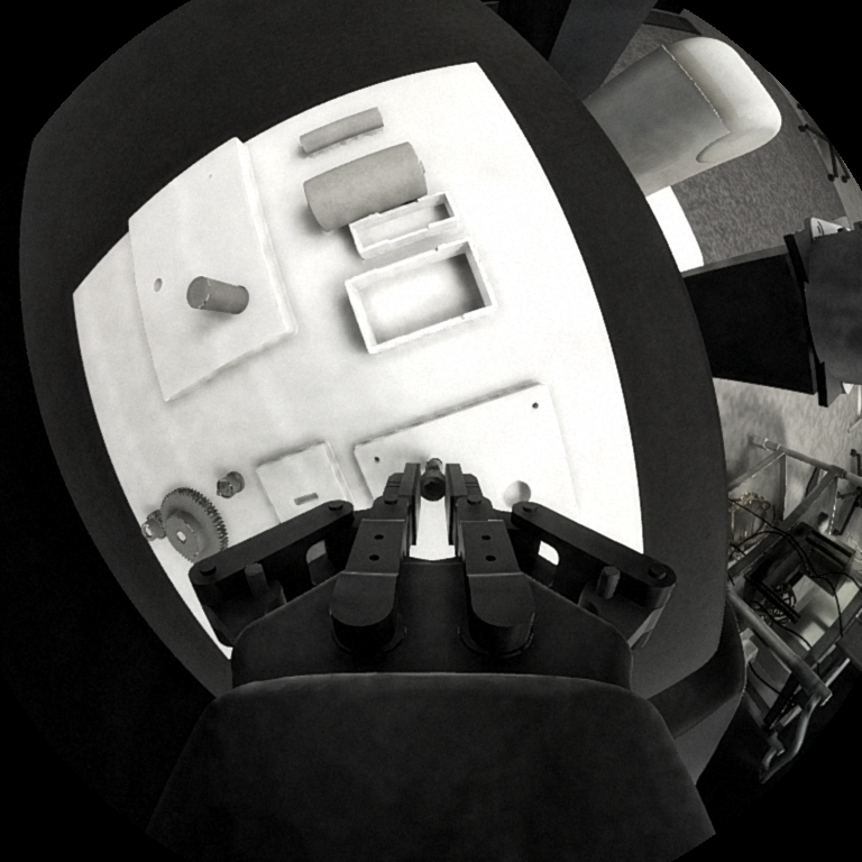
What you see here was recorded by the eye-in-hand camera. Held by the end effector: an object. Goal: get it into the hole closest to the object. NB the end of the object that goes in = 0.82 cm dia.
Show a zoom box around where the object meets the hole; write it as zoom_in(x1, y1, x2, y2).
zoom_in(360, 420, 480, 540)
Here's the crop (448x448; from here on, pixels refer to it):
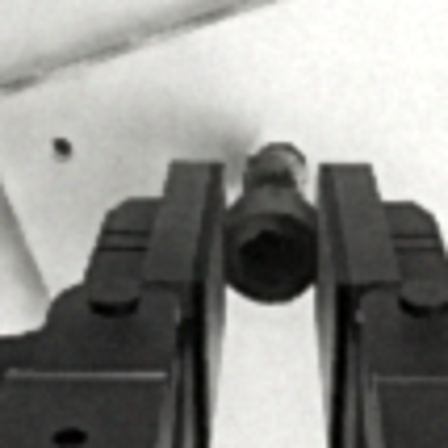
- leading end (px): (274, 173)
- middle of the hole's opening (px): (276, 171)
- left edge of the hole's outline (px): (245, 169)
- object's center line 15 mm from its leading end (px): (272, 215)
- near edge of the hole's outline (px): (278, 141)
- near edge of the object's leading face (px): (276, 145)
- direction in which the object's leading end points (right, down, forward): [0.03, -0.27, 0.96]
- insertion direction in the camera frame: [0.03, -0.22, 0.98]
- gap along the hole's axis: 5.9 mm
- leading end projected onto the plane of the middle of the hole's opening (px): (275, 160)

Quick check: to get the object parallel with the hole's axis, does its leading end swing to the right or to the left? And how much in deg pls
0°

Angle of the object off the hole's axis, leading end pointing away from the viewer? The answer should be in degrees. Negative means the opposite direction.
-3

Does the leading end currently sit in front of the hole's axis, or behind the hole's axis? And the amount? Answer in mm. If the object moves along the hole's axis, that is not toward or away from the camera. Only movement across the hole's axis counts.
in front, 1.6 mm

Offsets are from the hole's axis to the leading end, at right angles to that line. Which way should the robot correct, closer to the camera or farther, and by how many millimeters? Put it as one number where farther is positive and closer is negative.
+1.6 mm

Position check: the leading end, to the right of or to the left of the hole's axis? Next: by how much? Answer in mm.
left, 0.3 mm
